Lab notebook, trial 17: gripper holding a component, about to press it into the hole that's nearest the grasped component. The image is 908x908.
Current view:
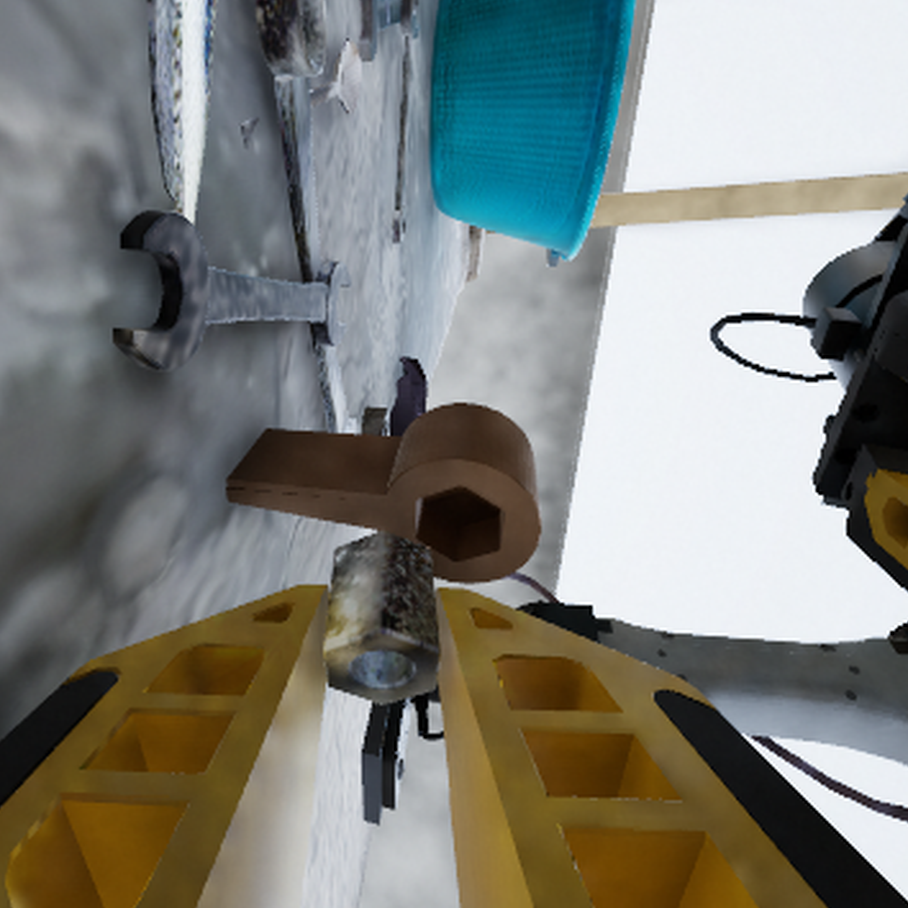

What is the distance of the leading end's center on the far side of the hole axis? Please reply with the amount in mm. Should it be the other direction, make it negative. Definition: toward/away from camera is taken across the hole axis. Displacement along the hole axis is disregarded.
-2.5
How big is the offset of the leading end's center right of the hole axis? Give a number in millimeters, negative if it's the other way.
-13.1
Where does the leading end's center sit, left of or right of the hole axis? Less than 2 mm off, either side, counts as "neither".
Left
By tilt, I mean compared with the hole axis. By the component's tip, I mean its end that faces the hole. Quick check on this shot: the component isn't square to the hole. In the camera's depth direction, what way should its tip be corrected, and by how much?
Away from the camera, 5°
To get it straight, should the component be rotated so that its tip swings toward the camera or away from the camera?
Away from the camera
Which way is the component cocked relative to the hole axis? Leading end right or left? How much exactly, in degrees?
Left, 11°
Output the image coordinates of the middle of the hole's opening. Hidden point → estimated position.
(458, 525)
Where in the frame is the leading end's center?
(382, 567)
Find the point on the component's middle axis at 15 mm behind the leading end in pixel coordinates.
(382, 647)
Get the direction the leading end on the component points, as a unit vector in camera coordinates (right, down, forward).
[0.03, -0.51, 0.86]
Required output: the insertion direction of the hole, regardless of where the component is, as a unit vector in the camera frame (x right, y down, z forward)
[0.22, -0.41, 0.88]
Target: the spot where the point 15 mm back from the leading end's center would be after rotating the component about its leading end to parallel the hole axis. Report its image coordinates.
(364, 638)
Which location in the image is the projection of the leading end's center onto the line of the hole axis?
(451, 594)
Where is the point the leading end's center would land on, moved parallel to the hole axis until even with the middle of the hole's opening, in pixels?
(399, 503)
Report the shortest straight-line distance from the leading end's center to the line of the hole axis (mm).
13.3 mm
